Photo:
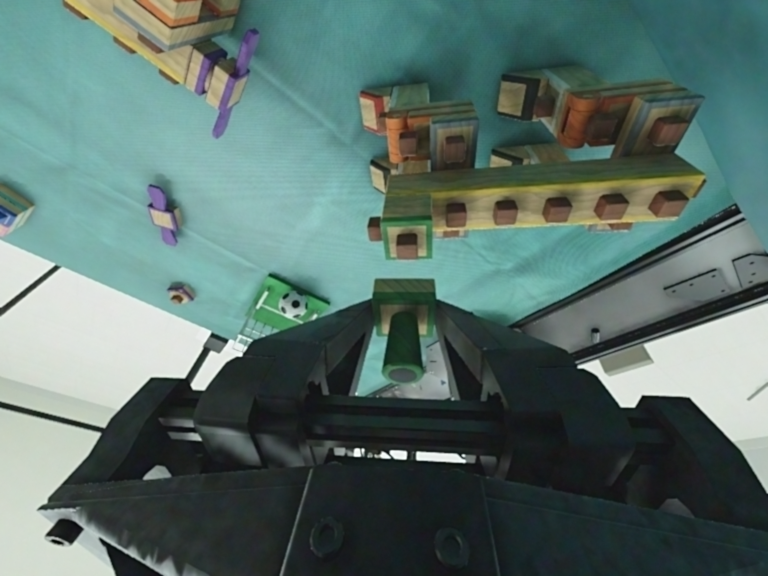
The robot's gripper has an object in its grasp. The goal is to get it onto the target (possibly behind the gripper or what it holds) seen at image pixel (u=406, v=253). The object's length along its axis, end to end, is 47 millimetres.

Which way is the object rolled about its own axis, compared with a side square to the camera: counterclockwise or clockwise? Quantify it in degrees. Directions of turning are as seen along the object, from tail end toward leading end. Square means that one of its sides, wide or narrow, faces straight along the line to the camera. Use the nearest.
2° counterclockwise
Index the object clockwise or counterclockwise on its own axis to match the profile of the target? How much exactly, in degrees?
3° counterclockwise
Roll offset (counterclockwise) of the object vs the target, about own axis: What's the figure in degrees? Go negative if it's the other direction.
-3
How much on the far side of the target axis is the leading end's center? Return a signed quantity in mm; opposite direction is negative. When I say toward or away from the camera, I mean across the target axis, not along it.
6.2
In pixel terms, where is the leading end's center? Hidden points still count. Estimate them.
[404, 297]
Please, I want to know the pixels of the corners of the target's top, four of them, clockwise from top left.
[395, 245], [416, 244], [417, 261], [397, 261]
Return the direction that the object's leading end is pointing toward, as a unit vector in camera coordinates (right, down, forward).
[0.07, -0.71, 0.71]
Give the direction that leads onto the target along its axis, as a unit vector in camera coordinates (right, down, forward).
[0.09, -0.72, 0.69]
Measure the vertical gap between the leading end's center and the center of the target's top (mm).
30.8
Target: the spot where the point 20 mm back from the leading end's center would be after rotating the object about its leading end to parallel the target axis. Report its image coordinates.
[403, 327]
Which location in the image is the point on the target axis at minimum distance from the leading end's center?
[404, 290]
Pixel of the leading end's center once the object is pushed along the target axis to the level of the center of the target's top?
[406, 261]
